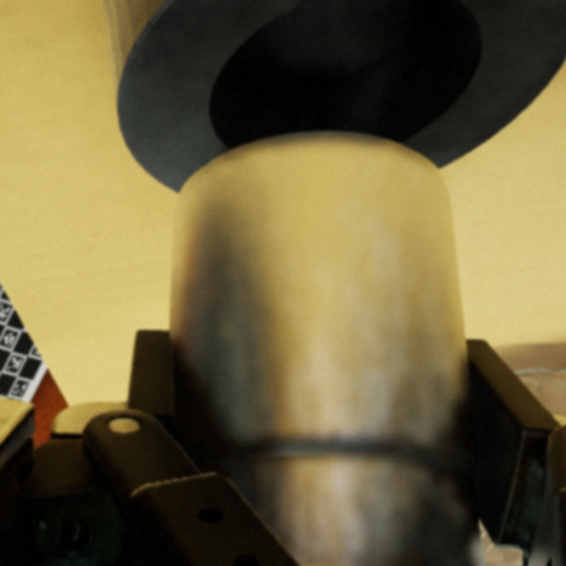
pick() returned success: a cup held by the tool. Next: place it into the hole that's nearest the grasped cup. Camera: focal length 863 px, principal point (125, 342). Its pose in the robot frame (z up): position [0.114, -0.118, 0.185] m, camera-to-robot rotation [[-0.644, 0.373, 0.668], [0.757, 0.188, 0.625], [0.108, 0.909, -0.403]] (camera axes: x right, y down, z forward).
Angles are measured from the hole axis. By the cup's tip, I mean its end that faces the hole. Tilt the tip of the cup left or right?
Left
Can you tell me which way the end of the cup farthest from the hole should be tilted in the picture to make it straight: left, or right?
Right
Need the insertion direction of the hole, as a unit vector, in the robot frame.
[0.00, 0.00, -1.00]
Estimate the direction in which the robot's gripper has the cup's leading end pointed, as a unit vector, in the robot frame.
[-0.18, 0.03, -0.98]
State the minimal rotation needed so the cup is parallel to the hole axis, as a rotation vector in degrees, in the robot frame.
[-2, -10, 0]
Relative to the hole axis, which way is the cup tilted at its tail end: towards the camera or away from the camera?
away
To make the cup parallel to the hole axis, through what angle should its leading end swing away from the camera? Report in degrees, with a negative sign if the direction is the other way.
3
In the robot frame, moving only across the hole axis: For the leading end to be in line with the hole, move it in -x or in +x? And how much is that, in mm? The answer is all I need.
9 mm -x
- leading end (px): (306, 190)
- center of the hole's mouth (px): (342, 89)
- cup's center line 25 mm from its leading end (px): (310, 308)
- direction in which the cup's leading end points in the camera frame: [0.03, -0.95, 0.30]
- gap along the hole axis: 22 mm
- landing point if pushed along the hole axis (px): (286, 101)
